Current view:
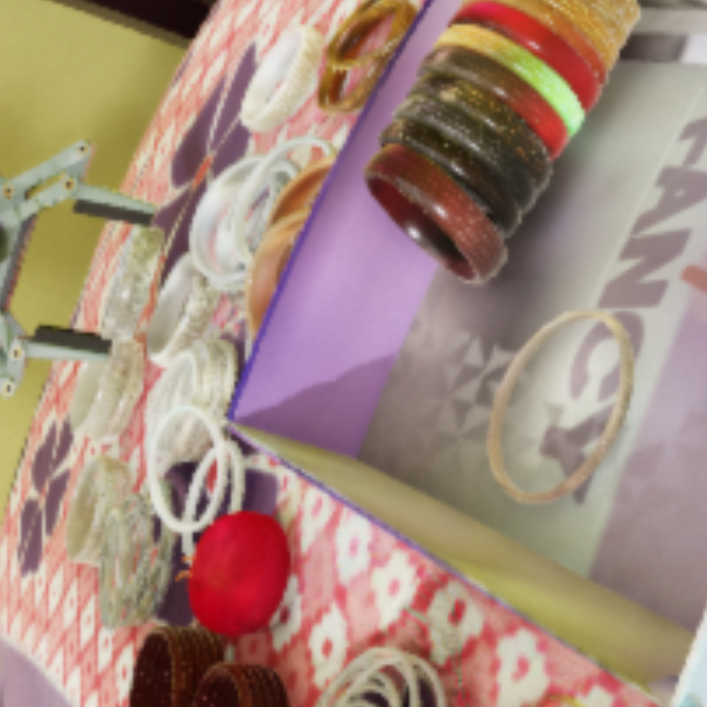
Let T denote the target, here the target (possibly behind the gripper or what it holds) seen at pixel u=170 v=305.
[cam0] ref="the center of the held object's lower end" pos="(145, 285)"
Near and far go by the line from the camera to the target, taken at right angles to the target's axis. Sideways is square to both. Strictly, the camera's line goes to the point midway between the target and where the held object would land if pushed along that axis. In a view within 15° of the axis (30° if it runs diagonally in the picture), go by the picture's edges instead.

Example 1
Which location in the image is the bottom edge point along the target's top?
(150, 361)
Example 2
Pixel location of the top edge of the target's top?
(192, 249)
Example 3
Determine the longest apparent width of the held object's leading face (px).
117
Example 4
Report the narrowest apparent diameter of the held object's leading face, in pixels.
10
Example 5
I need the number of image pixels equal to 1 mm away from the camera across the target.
0.5
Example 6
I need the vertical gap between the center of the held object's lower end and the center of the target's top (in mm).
14
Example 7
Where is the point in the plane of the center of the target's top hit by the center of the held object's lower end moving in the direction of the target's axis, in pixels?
(165, 290)
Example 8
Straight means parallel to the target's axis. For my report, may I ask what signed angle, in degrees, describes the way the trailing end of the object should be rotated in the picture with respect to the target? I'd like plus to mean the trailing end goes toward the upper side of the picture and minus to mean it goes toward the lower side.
+3°
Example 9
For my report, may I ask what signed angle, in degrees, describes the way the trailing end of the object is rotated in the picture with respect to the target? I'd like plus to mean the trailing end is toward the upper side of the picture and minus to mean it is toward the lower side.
-3°
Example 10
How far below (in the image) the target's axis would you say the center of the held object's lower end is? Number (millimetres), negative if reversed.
-7
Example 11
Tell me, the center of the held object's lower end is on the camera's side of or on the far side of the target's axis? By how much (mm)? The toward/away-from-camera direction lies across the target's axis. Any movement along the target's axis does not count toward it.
Unclear from this view: probably between 3 mm to the far side and 32 mm to the far side. I'd look again from closer, or from another side.
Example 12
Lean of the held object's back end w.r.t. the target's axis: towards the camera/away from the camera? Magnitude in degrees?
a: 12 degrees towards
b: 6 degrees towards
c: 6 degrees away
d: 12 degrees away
d
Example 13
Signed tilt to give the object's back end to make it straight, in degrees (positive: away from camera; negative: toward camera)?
-12°
